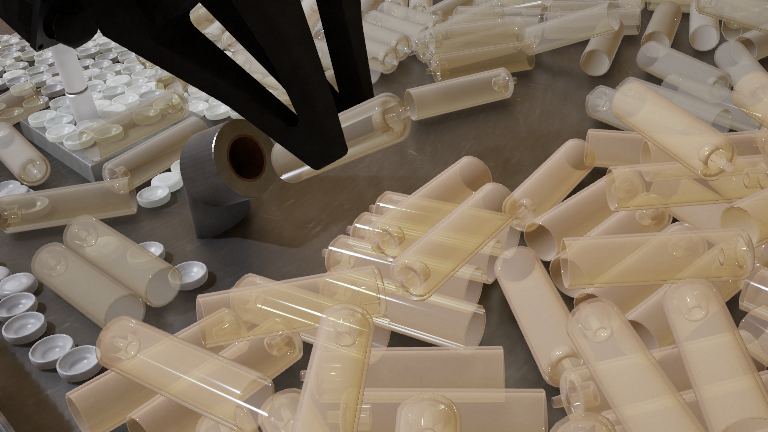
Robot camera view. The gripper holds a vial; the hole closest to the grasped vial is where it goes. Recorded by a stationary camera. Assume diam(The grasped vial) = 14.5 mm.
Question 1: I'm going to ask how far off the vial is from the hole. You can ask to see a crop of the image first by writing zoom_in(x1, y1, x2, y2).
zoom_in(130, 10, 440, 320)
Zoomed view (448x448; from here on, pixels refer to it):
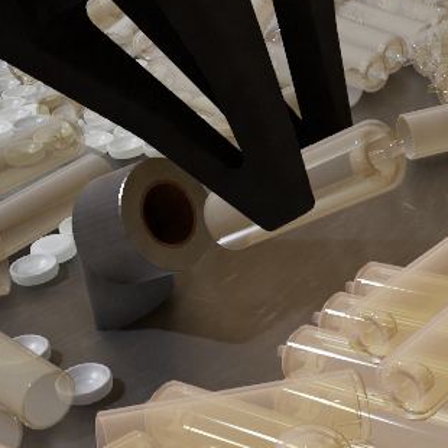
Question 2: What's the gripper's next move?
Tilt the vial's tail end 4.1° toward the bottom of the picture, pivoting on its leading end. Move the vial 5 mm toward the top of the picture and 5 mm away from the viewer. Then slide it straight in.
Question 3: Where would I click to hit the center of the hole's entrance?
(168, 213)
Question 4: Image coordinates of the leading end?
(229, 219)
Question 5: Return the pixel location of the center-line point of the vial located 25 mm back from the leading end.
(302, 187)
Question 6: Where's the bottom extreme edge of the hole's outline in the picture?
(178, 243)
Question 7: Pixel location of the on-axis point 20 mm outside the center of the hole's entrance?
(222, 196)
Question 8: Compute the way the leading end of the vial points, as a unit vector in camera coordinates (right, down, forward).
[-0.69, 0.21, 0.69]
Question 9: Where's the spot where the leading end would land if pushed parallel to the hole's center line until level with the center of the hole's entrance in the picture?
(159, 240)
